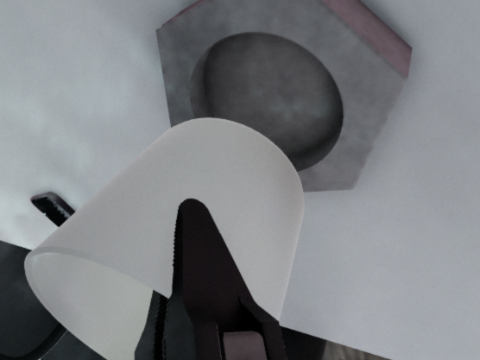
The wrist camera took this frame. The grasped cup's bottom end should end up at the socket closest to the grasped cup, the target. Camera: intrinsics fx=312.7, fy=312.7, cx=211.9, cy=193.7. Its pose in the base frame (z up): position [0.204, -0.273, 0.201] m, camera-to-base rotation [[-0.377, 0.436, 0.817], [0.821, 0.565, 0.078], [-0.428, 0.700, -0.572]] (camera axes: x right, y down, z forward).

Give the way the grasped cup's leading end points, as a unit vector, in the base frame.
[0.15, 0.02, -0.99]
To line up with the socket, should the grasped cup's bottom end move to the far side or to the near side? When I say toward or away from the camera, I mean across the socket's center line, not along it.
Near side
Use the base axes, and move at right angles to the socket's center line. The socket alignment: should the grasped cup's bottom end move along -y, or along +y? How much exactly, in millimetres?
-y, 6 mm
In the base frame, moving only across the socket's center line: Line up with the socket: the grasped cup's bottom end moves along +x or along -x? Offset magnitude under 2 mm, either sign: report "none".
-x
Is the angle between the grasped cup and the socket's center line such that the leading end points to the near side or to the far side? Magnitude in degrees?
Far side, 9°
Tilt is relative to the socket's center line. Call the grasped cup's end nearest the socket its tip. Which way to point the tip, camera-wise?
Toward the camera.
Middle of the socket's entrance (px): [259, 114]
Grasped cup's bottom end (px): [224, 189]
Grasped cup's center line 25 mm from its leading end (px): [202, 224]
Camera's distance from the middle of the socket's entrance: 16.4 cm
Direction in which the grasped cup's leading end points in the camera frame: [0.39, -0.62, 0.69]
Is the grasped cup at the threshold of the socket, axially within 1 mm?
No
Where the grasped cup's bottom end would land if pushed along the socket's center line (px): [252, 140]
